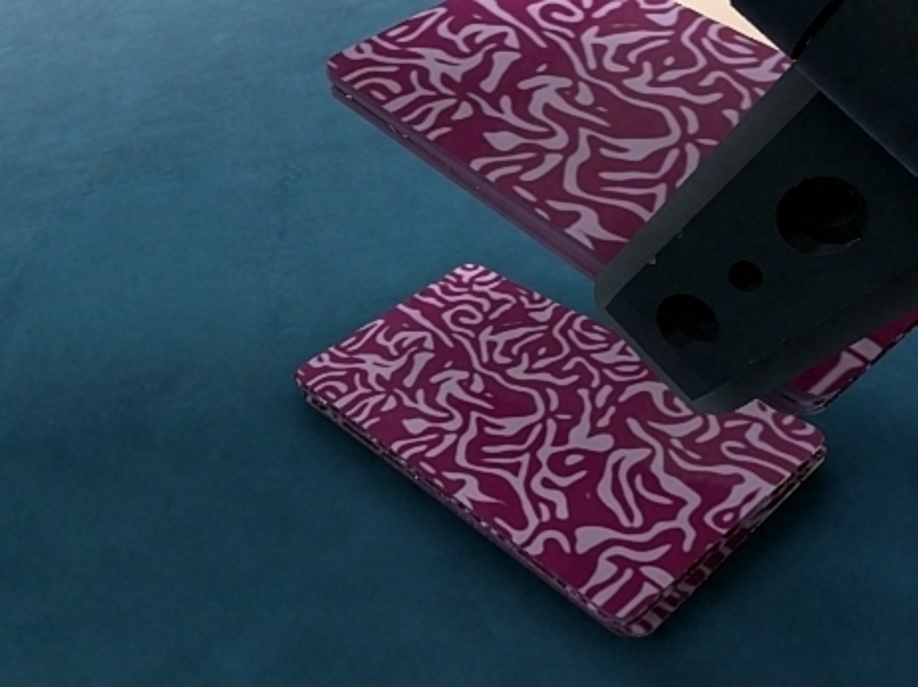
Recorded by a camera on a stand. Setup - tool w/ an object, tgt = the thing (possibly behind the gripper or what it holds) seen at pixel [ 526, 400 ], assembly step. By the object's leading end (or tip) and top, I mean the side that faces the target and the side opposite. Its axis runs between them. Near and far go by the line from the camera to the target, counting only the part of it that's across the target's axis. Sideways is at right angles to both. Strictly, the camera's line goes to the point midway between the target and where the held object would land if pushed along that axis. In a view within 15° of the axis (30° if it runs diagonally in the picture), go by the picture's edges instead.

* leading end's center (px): [647, 146]
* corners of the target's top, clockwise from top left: [287, 372], [469, 259], [835, 436], [621, 630]
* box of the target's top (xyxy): [287, 259, 835, 630]
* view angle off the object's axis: 57.9°
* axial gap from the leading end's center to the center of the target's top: 48.4 mm
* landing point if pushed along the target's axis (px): [596, 383]
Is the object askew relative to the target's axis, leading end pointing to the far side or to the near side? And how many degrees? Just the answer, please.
7.7° to the far side
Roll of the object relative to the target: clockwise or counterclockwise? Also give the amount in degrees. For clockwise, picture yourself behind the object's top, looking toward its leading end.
0.2° counterclockwise
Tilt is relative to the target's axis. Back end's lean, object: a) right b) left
a
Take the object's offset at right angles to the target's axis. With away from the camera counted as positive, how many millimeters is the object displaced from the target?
7.3 mm
